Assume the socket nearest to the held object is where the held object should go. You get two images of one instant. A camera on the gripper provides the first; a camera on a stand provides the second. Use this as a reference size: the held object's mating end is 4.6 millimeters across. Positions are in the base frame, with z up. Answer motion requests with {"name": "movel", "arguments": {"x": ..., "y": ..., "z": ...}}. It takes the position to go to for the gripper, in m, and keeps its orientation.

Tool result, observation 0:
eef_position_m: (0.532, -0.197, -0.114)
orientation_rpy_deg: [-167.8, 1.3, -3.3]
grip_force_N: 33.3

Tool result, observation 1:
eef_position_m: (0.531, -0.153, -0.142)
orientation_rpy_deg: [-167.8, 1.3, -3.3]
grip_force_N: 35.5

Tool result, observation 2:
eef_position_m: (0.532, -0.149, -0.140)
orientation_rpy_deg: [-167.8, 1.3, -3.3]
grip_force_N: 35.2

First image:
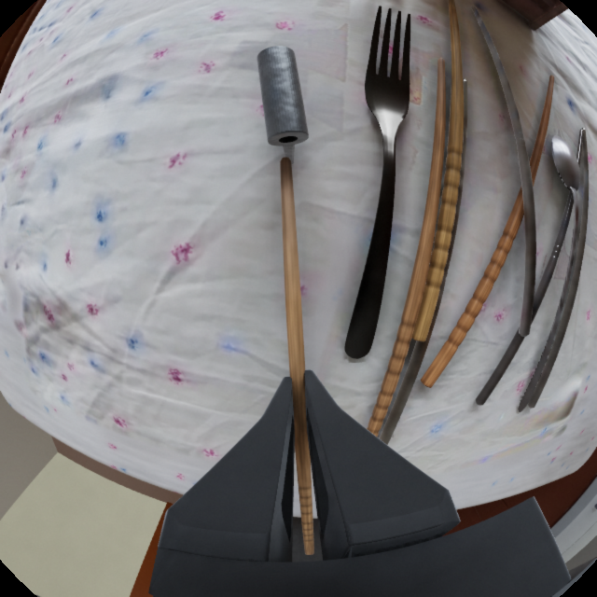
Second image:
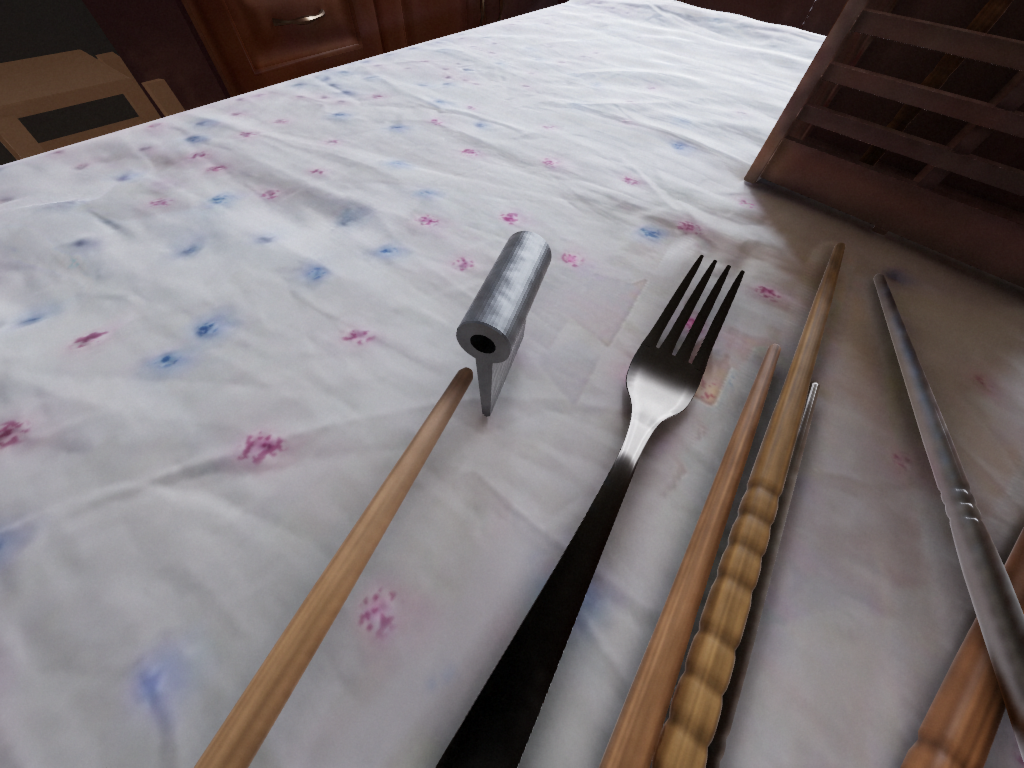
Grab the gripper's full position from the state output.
(0.532, -0.149, -0.140)
